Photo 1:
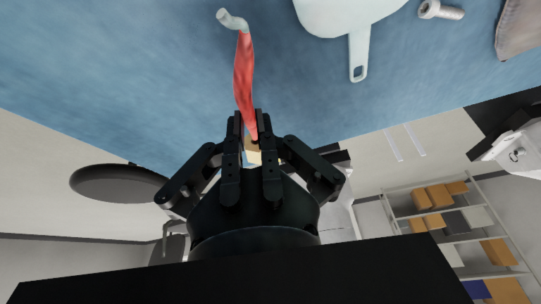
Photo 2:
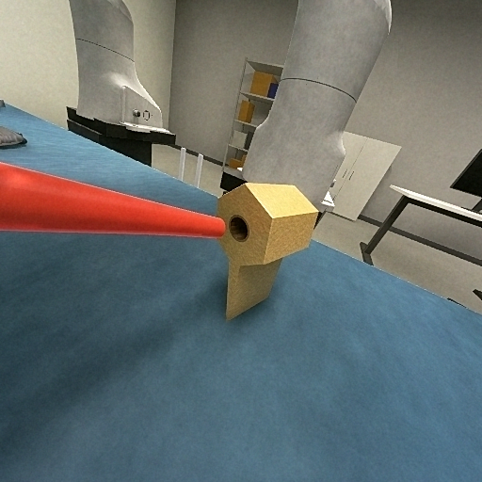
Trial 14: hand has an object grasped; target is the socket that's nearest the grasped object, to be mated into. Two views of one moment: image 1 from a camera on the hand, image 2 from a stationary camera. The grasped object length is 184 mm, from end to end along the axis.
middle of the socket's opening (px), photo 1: [255, 141]
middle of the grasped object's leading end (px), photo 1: [255, 137]
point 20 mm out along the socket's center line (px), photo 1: [254, 133]
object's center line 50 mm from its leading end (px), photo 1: [252, 123]
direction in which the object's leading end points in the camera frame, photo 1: [-0.02, 0.25, 0.97]
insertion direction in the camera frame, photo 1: [0.00, 0.50, 0.87]
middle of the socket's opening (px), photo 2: [238, 228]
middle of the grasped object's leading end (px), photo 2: [218, 228]
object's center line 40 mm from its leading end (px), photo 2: [93, 209]
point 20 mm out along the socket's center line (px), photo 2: [199, 235]
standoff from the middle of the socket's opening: 12 mm
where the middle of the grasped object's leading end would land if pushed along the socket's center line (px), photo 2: [239, 225]
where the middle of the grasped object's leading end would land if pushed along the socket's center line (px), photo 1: [255, 142]

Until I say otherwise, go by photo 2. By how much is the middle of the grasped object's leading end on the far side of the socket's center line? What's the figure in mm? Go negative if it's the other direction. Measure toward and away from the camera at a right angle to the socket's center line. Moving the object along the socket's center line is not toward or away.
-1

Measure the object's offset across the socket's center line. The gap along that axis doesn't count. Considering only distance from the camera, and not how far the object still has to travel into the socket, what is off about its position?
It is too close to the camera

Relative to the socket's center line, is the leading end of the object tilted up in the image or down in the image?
down

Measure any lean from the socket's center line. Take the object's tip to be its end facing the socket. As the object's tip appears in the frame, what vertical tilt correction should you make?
Tip tilted up

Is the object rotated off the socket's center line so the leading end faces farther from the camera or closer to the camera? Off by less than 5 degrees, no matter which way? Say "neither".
farther

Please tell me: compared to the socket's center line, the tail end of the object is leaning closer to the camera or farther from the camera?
closer
